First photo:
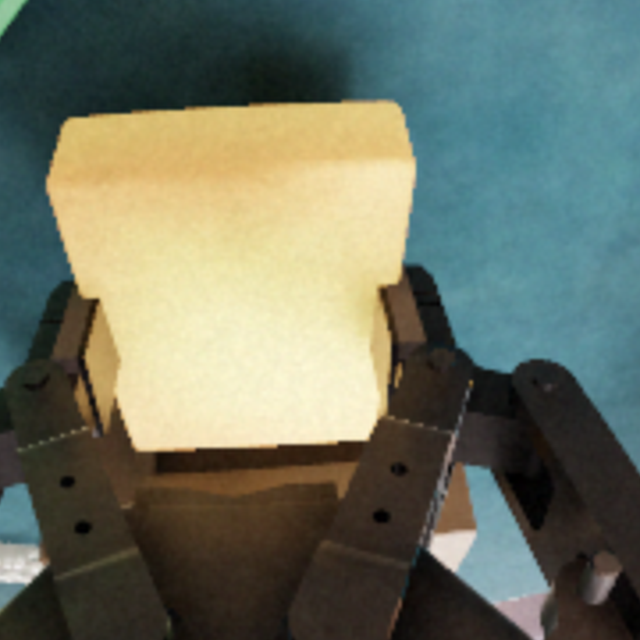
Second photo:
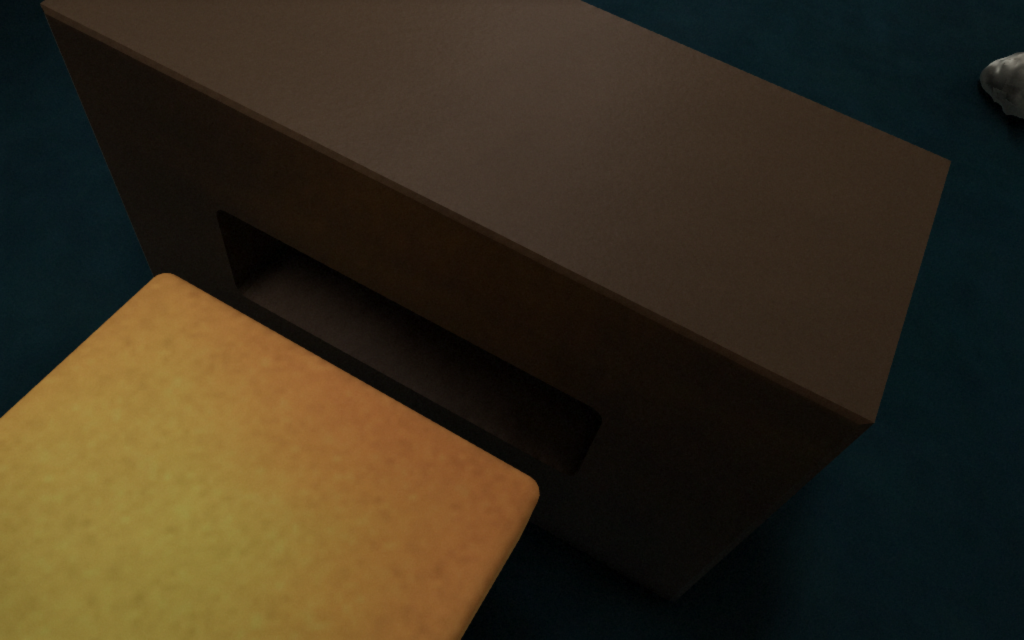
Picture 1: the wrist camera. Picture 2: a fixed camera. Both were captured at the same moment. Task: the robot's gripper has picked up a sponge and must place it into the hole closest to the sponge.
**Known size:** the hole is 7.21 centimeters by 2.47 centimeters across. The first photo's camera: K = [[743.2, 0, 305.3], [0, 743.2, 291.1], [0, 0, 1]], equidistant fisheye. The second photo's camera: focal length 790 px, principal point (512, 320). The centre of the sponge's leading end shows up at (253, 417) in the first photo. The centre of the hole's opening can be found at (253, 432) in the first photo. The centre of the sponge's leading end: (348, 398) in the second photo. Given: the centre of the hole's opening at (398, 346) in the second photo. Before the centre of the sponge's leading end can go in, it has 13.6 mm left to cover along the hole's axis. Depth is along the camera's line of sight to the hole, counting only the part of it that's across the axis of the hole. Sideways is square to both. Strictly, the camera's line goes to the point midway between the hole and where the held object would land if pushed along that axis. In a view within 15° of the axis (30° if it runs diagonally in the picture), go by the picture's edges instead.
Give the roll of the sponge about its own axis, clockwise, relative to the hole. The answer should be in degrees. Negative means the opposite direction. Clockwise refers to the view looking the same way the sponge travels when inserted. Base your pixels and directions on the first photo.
1.4
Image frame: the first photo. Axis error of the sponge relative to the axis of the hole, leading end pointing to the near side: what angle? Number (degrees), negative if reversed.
0.4
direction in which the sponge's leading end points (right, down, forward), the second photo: [0.47, -0.70, 0.54]
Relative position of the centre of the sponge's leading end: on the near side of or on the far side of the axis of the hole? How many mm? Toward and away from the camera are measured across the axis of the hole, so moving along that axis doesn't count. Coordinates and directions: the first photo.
2 mm to the near side
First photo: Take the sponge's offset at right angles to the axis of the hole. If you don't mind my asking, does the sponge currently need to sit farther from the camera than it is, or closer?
farther
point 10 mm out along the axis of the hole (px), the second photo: (364, 390)
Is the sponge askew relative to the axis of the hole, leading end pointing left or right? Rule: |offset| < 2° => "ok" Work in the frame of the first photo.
ok
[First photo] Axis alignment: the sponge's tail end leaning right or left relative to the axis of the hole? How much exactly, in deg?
0.2° left
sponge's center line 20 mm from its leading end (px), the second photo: (267, 503)
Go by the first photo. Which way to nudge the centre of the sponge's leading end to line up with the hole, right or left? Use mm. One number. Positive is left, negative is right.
0
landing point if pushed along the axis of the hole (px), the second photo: (396, 337)
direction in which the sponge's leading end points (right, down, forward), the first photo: [0.01, 0.64, 0.77]
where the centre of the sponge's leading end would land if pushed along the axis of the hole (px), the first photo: (256, 439)
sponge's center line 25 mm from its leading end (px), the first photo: (246, 368)
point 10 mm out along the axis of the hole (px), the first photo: (251, 416)
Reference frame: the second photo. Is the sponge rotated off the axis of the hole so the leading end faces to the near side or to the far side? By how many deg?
0.3° to the near side
